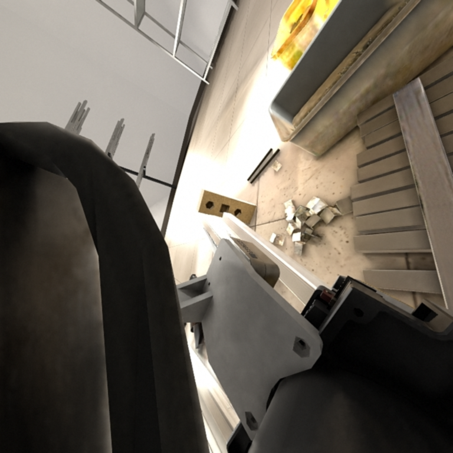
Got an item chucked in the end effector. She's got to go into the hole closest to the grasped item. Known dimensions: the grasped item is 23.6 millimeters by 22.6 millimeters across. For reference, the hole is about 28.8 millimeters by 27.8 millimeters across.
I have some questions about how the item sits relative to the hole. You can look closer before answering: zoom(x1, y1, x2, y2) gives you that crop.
zoom(170, 170, 270, 270)
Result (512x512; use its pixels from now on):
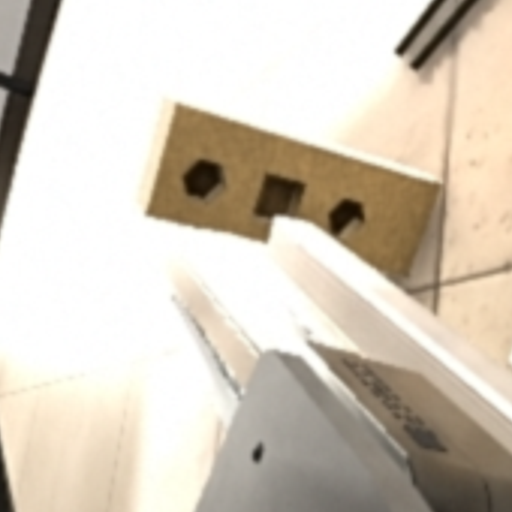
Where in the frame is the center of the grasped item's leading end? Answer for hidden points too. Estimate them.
[288, 240]
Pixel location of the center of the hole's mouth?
[279, 201]
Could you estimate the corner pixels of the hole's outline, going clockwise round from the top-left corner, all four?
[265, 172], [306, 183], [292, 228], [251, 218]
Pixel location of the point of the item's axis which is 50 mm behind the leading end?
[317, 265]
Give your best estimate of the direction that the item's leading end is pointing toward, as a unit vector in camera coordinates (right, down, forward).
[-0.30, -0.32, 0.90]
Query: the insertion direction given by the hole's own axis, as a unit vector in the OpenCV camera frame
[-0.36, -0.35, 0.86]
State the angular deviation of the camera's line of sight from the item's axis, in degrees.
23 degrees
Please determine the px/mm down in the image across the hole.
1.6
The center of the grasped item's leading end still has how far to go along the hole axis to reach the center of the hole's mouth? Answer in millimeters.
Hard to tell at this size: roughly 10 to 55 mm. A closer look would settle it.
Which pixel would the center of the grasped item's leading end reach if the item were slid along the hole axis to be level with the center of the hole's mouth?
[268, 224]
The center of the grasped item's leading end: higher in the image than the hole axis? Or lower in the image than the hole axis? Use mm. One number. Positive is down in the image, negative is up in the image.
+13.9
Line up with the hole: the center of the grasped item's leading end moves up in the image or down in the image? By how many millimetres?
up, 13.9 mm
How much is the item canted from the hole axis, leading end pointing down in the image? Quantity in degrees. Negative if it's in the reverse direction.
+2
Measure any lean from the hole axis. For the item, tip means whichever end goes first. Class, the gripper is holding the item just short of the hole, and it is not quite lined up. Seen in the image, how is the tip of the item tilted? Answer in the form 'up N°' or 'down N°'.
down 2°
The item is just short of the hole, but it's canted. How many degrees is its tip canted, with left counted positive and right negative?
-4°
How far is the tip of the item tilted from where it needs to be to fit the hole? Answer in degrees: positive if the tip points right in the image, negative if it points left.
+4°
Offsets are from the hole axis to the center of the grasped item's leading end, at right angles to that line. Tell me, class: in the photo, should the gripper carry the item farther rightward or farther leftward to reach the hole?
It should carry it farther rightward.
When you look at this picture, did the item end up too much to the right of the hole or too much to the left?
left
